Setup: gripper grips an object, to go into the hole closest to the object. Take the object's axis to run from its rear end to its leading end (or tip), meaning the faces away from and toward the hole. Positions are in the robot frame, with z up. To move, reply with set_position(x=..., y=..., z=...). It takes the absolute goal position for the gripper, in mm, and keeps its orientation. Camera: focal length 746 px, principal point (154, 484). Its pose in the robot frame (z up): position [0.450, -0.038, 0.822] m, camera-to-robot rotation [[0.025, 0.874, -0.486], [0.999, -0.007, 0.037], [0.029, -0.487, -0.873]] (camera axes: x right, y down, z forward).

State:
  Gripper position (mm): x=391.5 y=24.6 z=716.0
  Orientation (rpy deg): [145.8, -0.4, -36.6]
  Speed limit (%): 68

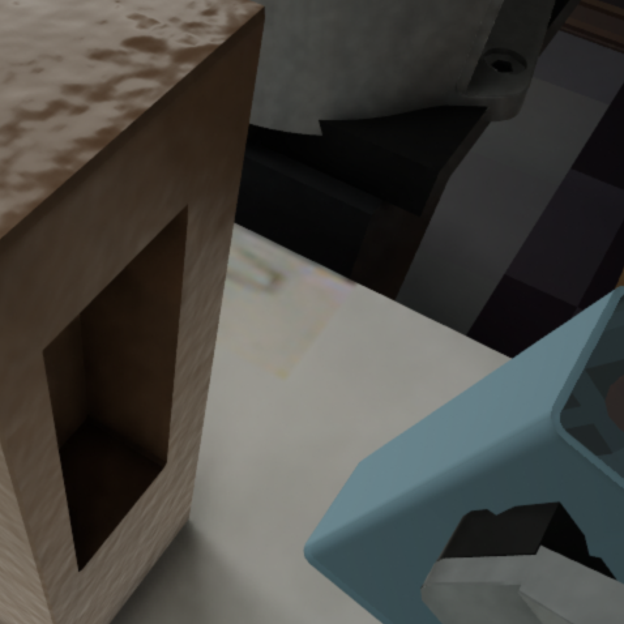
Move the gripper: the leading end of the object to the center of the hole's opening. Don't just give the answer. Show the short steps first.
Now at x=391.5 y=24.6 z=716.0
Move by x=-1.9 y=-51.8 z=3.5
x: 391.5 - 1.9 = 389.6
y: 24.6 - 51.8 = -27.2
z: 716.0 + 3.5 = 719.5
Final answer: set_position(x=389.6, y=-27.2, z=719.5)
